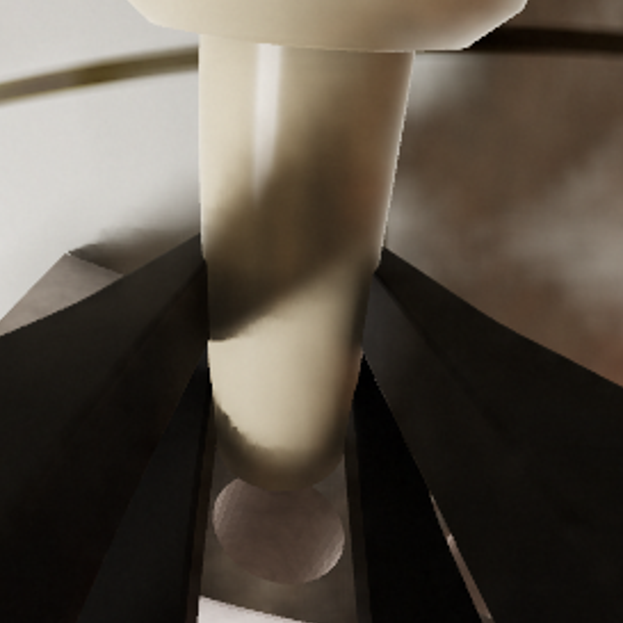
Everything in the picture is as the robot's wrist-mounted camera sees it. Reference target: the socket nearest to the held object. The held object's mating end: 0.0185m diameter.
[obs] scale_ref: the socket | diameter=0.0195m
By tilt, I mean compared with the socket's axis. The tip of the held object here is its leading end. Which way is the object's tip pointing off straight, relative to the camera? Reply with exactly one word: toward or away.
away

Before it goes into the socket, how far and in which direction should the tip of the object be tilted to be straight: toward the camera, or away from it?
5° toward the camera

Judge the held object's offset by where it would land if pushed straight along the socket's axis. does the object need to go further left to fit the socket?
no

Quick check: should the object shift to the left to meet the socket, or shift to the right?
It should shift to the right.

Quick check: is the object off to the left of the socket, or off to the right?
It's off to the left.

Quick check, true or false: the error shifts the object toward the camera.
False

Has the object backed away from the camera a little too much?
Yes

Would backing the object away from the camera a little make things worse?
Yes

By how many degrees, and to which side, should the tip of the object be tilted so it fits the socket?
13° to the left

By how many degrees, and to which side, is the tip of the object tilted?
13° to the right
